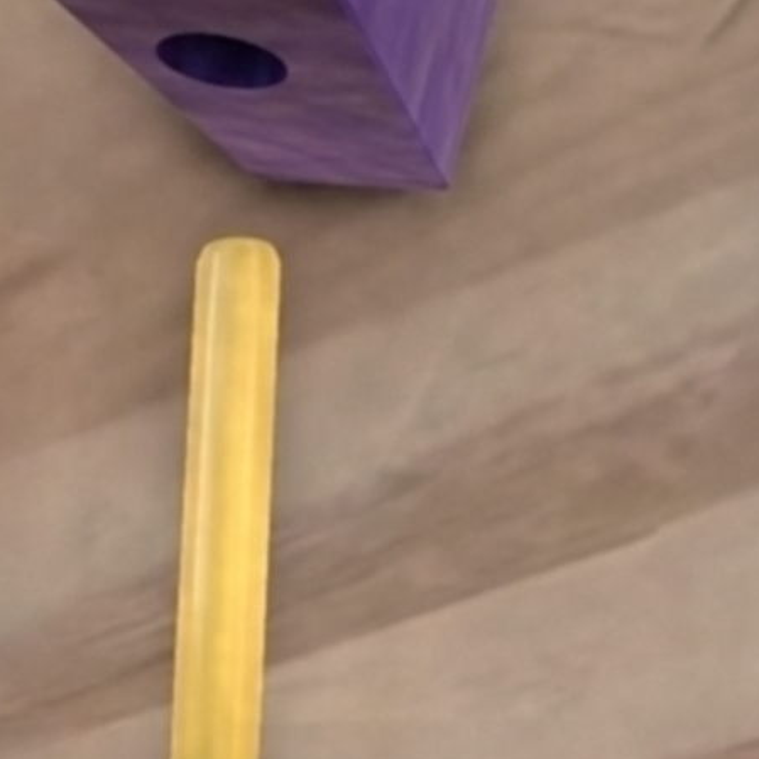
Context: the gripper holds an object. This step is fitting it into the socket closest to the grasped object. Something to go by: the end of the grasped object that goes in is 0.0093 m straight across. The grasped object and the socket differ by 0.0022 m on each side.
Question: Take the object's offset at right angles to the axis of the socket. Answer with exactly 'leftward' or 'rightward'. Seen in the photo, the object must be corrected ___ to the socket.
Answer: leftward
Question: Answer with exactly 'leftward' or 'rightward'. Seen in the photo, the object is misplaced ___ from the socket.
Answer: rightward
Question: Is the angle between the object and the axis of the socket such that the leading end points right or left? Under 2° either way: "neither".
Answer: left
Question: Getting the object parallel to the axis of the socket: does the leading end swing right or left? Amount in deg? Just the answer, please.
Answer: right, 9°
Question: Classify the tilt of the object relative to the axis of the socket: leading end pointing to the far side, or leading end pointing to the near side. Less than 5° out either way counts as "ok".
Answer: far side
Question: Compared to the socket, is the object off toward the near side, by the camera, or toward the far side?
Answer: Toward the far side, 3.5 mm.
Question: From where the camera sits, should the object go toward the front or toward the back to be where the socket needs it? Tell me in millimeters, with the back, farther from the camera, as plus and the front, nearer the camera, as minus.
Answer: -3.5 mm
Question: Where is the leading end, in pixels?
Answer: (239, 250)
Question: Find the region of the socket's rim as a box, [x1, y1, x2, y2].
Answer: [154, 32, 288, 89]
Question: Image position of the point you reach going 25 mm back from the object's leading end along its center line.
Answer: (227, 479)
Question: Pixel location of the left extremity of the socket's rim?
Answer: (154, 50)
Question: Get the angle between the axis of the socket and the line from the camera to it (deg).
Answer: 72°
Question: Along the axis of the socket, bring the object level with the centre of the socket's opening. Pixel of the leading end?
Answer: (272, 84)
